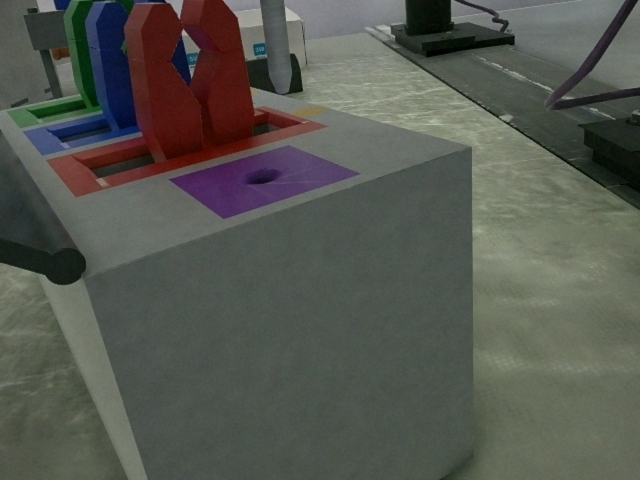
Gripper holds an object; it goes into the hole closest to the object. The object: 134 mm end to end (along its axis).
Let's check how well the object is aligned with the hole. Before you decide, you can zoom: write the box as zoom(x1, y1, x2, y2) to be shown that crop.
zoom(160, 50, 420, 310)
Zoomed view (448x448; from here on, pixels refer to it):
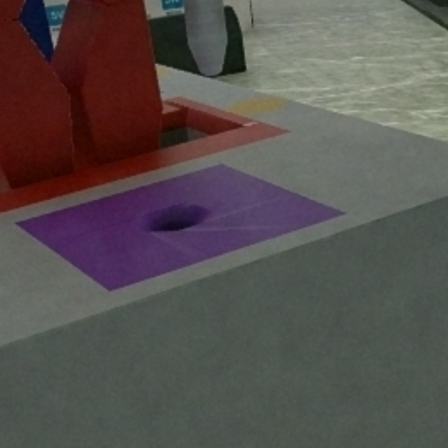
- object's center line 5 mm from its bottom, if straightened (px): [206, 34]
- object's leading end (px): [211, 73]
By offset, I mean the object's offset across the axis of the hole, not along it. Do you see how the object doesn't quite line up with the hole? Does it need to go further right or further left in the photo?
It needs to go further left.
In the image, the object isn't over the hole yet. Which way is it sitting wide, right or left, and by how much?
Right, 7.8 mm
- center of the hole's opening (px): [173, 218]
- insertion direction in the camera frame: [0.11, 0.90, 0.43]
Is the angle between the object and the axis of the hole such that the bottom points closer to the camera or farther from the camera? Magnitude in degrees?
3° farther
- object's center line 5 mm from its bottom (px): [206, 34]
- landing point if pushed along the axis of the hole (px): [230, 208]
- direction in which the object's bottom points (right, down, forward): [0.09, 0.87, 0.48]
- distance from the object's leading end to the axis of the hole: 7.8 mm
